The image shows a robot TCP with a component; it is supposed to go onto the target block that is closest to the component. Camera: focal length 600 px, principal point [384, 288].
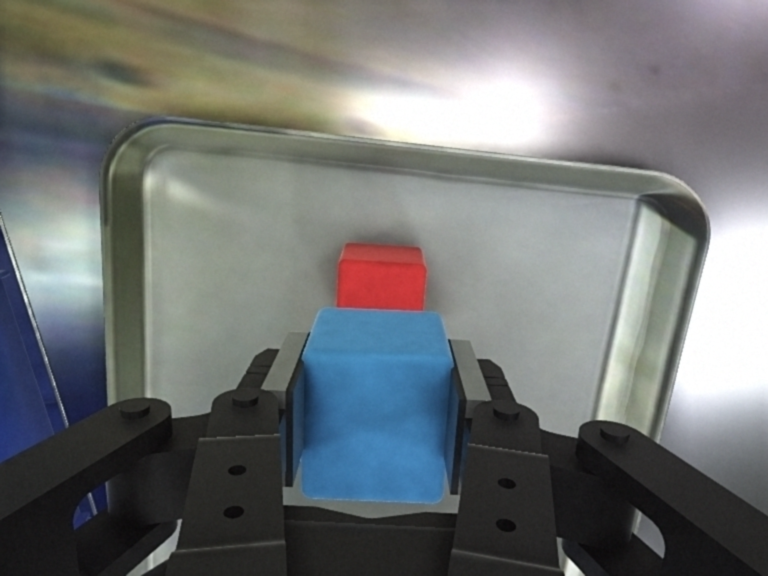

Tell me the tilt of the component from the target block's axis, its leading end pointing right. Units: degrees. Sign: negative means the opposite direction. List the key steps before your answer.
Leading end at [377, 370]
30 mm back along its center line: [375, 422]
If it were straight, that would be at [375, 423]
The difference has a component of 0.6 px left
At about 4.21 px/mm, that's 0.6 / 4.21 = 0.1 mm
Its rear end leans asin(0.1 / 30) = 0° that way
So: 0

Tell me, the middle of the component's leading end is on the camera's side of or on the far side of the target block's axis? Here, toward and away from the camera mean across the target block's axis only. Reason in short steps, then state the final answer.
Leading end at [377, 370], target block at [379, 310]
Gap along the axis ≈ 75.4 mm
Pushed straight on, it lands at [380, 293]
Its miss has a component of 17.0 px towards the camera
Scale that way ≈ 2.34 px/mm
Offset = 17.0 / 2.34 = 7.3 mm
So: camera's side

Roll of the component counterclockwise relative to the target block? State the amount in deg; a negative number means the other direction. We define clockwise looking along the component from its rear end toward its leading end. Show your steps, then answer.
Across its leading end, its midline runs from [318, 368] to [436, 373]
Matched to the target block, that would run from [318, 366] to [436, 374]
So it's rolled about 2° counterclockwise
So: +2

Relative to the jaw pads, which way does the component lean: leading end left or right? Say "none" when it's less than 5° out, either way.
none

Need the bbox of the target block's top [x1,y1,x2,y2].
[334, 261, 426, 357]

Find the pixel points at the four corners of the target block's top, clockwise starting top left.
[339, 261], [426, 267], [418, 357], [334, 352]

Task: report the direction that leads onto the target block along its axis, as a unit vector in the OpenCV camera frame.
[0.01, -0.28, 0.96]

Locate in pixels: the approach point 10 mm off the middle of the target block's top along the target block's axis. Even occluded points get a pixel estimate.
[379, 318]

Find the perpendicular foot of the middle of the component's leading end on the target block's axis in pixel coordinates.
[376, 393]
